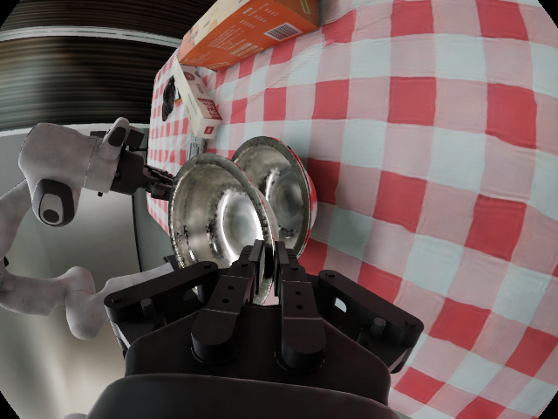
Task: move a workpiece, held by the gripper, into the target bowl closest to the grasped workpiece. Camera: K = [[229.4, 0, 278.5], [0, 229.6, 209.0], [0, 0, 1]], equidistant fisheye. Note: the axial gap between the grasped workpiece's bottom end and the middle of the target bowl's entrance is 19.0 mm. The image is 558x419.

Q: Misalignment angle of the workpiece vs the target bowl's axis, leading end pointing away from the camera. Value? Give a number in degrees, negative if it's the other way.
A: 11
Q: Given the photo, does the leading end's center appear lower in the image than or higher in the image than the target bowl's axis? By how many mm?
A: 20.9 mm lower
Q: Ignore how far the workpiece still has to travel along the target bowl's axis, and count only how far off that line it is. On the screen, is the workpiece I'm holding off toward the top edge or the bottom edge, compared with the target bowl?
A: bottom
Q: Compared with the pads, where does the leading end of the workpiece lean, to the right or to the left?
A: right
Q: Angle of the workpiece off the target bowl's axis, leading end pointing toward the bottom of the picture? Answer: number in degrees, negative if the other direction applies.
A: -3
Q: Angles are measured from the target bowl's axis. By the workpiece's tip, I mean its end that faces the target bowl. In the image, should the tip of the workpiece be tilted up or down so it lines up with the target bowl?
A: down
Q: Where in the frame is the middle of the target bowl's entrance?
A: (256,204)
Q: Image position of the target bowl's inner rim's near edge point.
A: (302,195)
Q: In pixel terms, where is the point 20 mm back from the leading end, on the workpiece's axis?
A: (228,233)
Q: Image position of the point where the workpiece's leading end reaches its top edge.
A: (237,189)
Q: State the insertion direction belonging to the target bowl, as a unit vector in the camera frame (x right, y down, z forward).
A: [0.74, -0.10, 0.67]
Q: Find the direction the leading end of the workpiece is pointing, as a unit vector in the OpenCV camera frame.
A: [0.58, -0.13, 0.80]
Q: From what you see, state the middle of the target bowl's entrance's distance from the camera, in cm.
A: 22.4 cm
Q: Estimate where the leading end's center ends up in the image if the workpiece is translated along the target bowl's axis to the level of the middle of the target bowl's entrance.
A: (260,225)
